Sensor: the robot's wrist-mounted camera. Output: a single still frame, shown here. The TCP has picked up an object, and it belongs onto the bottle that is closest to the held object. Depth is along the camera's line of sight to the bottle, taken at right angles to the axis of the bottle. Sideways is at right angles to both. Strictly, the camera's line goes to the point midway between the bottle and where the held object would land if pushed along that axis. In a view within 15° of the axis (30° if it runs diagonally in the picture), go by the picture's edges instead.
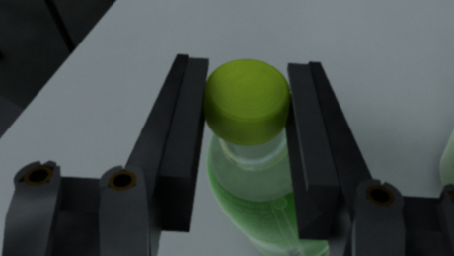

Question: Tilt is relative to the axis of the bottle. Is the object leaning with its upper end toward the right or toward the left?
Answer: Its upper end is leaning toward the right.

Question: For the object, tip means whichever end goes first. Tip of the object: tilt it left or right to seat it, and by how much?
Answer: Right by 18°

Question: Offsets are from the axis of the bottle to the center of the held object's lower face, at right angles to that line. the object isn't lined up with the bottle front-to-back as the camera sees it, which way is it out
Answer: forward, toward the camera

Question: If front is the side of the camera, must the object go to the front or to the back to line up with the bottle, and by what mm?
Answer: To the back, 5.0 mm.

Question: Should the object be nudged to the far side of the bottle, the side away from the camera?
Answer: Yes

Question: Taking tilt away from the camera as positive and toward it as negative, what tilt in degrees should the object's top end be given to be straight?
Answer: -6°
